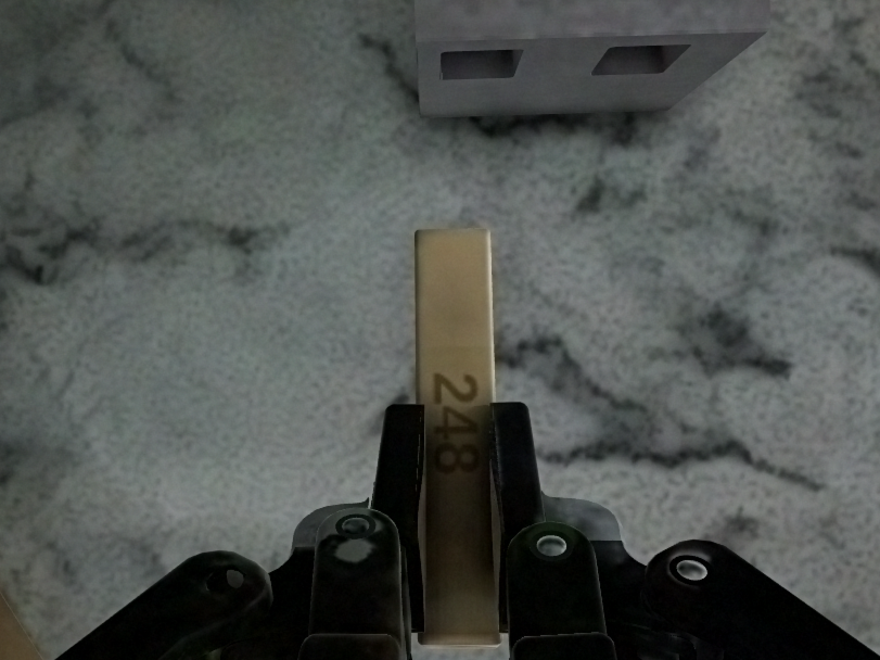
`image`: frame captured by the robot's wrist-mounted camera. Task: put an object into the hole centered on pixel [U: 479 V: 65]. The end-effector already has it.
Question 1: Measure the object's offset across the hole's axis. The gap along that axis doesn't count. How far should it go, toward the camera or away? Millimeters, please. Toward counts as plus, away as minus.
-12.3 mm
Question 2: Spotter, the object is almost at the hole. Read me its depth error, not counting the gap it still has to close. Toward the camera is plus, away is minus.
+12.3 mm
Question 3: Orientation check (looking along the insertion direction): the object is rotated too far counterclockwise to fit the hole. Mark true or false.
True
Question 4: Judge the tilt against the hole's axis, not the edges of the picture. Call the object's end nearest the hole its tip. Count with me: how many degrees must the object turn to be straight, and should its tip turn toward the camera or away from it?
20 degrees, toward the camera.
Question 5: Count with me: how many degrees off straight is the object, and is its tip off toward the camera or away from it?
20 degrees, away from the camera.
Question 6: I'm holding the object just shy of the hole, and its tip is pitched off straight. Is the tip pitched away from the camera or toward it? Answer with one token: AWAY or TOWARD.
AWAY
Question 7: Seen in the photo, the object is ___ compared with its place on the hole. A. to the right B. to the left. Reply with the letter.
B
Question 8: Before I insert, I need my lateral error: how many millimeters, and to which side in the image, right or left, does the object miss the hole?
6.5 mm, left
